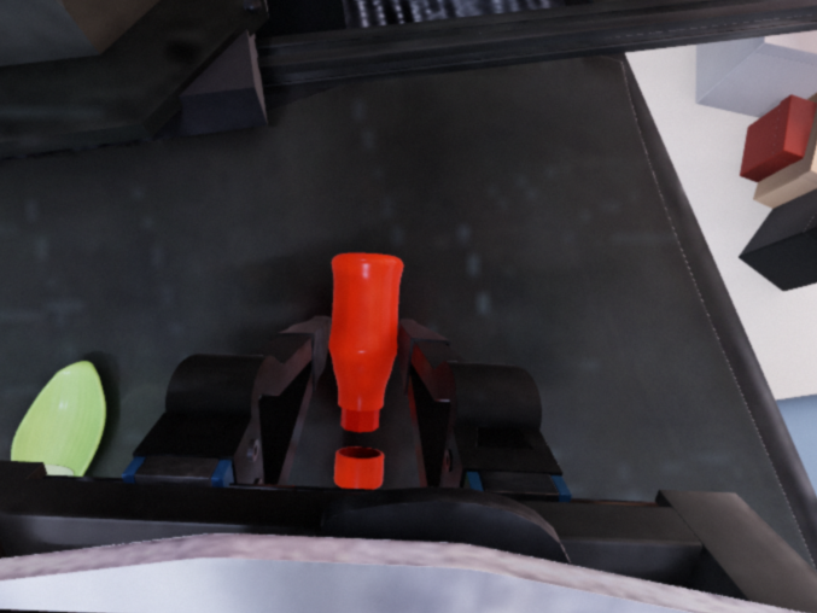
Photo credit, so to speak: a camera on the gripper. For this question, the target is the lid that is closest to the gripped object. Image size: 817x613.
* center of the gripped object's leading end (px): (359, 426)
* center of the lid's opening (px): (359, 452)
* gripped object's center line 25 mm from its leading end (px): (362, 366)
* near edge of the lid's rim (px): (359, 458)
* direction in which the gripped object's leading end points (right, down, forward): [-0.05, 1.00, -0.02]
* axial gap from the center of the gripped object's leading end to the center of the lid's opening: 10.9 mm
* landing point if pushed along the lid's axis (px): (358, 453)
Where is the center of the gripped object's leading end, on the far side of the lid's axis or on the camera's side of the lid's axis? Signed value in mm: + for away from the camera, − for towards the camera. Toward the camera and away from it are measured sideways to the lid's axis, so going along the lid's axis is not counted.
-1.5
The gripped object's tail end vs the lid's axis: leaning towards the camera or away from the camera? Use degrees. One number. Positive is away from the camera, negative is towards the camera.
-7
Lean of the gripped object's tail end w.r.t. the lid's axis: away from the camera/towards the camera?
towards
